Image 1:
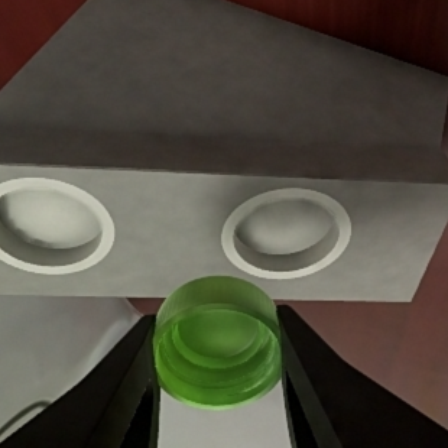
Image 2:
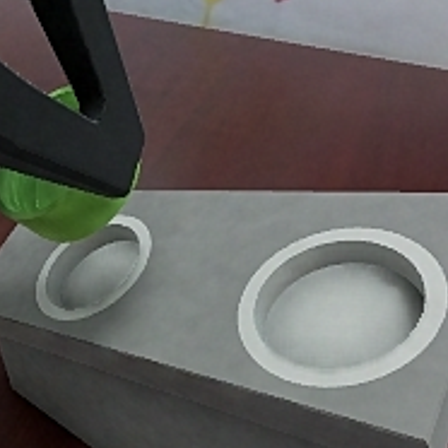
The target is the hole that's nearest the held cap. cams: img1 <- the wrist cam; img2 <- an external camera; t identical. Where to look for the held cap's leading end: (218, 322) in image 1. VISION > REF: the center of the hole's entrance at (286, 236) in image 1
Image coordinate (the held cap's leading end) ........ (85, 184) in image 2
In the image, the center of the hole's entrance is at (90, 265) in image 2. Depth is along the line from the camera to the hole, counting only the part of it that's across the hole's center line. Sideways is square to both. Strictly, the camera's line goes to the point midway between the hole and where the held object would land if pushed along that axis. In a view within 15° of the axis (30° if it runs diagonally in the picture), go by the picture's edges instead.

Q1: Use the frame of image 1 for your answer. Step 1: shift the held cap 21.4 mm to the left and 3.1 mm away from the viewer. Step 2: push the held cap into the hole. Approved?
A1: Not yet. That move goes the wrong way. Swing the held cap's back end 15° away from the viewer, pivoting on its leading end. Shift the held cap 21.4 mm to the right and 3.1 mm away from the viewer. Then push it straight in.
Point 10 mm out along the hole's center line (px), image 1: (291, 261)
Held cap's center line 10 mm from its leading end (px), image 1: (219, 351)
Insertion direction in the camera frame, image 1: [-0.06, -0.56, 0.83]
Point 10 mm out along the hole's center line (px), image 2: (70, 241)
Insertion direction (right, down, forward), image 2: [0.47, 0.54, 0.70]
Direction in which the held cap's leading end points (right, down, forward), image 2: [0.54, 0.30, 0.78]
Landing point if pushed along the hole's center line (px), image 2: (149, 269)
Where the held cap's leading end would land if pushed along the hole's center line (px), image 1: (214, 238)
